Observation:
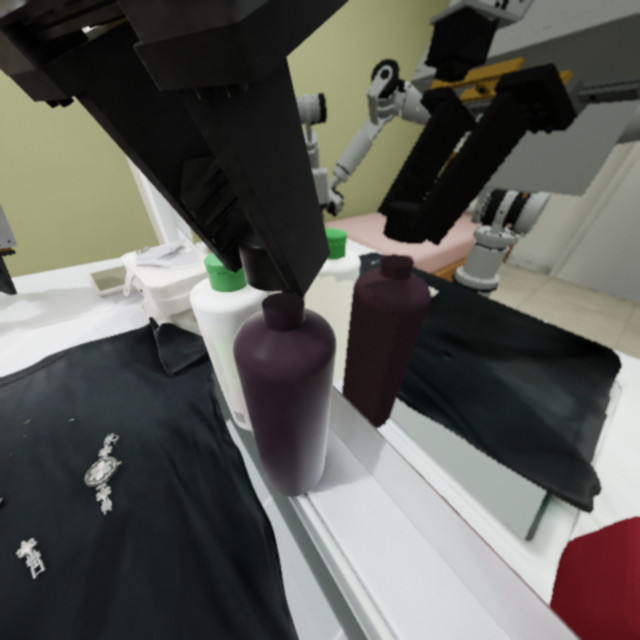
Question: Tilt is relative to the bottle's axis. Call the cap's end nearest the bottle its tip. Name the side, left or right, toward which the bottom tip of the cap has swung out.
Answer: right
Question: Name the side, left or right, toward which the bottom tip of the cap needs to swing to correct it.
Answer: left
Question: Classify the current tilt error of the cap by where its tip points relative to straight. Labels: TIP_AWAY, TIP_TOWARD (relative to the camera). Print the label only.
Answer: TIP_AWAY
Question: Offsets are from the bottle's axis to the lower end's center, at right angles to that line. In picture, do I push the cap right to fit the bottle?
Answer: Yes
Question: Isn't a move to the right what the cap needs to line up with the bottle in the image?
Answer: Yes
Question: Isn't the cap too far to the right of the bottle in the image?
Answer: No
